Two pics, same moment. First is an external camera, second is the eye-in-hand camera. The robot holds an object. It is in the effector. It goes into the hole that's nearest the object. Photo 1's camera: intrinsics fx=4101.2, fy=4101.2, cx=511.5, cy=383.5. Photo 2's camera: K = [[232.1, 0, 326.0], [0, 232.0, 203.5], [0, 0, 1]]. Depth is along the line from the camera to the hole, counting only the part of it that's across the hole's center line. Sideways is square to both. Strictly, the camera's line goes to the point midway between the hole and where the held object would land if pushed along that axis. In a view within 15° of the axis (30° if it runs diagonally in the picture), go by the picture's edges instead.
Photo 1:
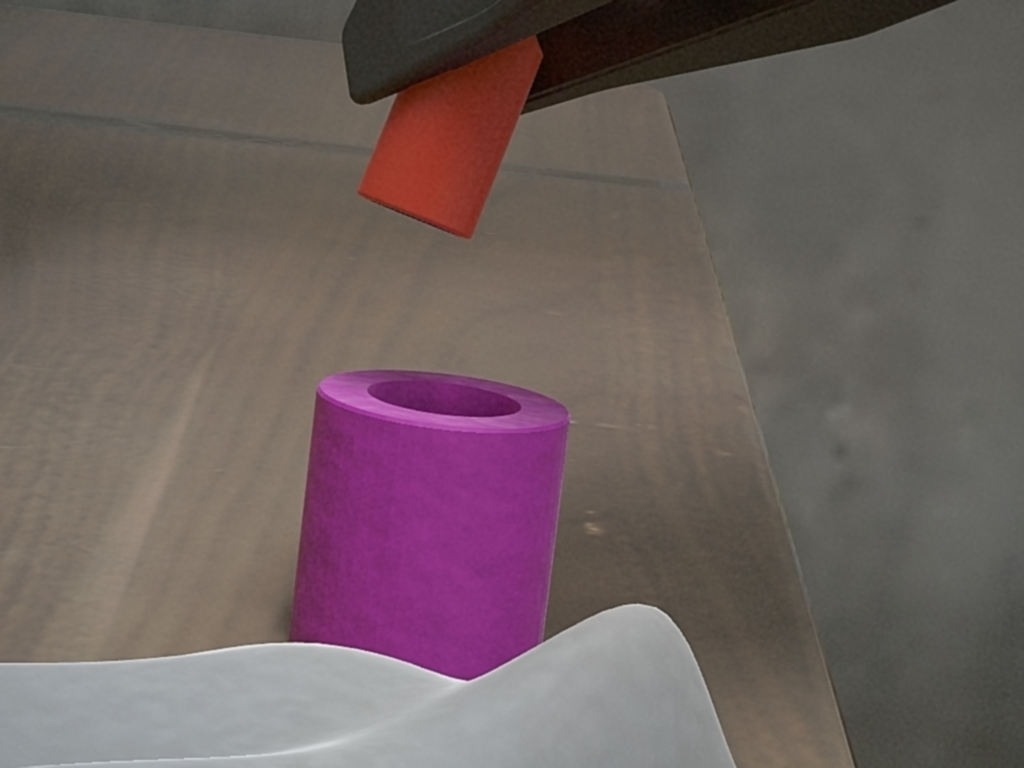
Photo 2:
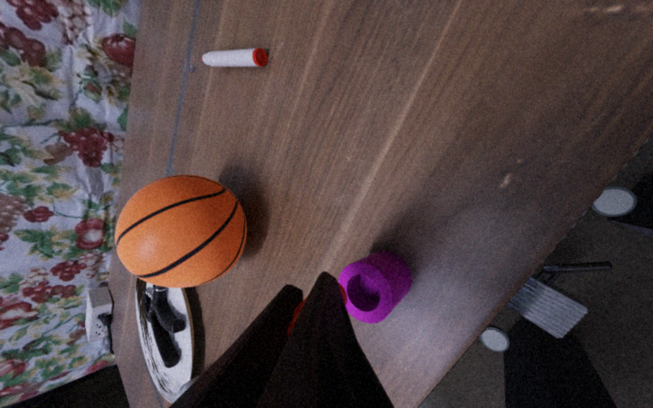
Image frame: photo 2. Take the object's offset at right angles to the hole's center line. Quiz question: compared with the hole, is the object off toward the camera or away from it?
Away from it
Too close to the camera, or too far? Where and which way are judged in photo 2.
Too far.
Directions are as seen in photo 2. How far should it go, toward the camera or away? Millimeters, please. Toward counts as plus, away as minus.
+0.8 mm
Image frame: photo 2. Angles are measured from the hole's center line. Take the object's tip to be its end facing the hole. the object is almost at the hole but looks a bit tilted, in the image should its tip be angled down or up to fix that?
its tip should be angled down.
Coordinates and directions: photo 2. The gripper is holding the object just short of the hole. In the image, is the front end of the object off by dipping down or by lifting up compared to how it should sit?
up
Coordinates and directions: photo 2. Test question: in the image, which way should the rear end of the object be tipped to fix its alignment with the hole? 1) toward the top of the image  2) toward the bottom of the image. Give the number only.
1
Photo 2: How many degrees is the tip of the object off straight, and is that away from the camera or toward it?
15°, away from the camera
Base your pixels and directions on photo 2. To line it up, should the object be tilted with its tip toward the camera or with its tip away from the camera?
Tilt it 15° with its tip toward the camera.
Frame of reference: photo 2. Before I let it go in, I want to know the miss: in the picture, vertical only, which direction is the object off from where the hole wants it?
Up
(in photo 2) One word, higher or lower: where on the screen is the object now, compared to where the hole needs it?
higher
